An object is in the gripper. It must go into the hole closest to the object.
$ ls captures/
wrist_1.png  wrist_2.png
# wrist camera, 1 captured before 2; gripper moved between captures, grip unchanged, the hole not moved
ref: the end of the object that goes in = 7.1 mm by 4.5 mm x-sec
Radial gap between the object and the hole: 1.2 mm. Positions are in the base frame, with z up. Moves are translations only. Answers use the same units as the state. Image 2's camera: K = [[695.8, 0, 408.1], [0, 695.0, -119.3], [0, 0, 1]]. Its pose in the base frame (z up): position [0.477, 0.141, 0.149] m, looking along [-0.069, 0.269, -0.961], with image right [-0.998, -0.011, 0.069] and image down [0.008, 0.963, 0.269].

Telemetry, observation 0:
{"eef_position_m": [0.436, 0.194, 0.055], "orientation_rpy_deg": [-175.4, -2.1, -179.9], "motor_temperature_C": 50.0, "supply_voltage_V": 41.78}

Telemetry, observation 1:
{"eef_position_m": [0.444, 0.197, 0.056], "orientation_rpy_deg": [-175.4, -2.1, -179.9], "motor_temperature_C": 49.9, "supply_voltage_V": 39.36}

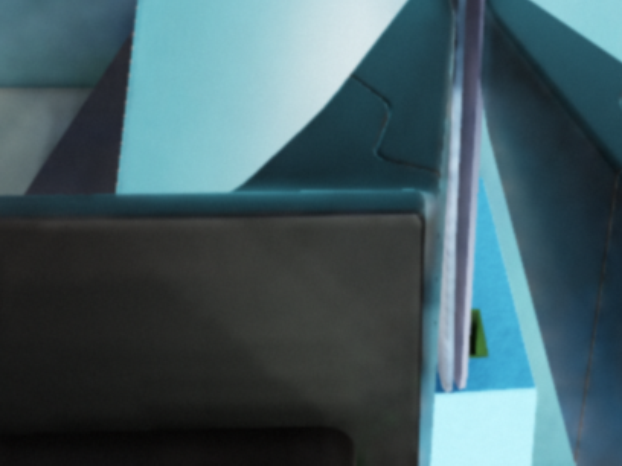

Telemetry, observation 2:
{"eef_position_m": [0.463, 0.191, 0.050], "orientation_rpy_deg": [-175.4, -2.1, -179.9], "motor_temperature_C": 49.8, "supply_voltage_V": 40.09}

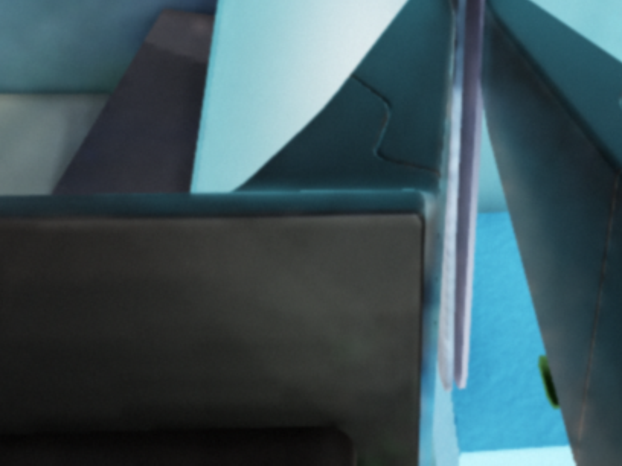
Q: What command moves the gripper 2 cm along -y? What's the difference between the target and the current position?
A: [0.000, -0.020, 0.000]

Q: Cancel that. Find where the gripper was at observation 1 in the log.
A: [0.444, 0.197, 0.056]

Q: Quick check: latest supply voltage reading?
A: 40.09 V
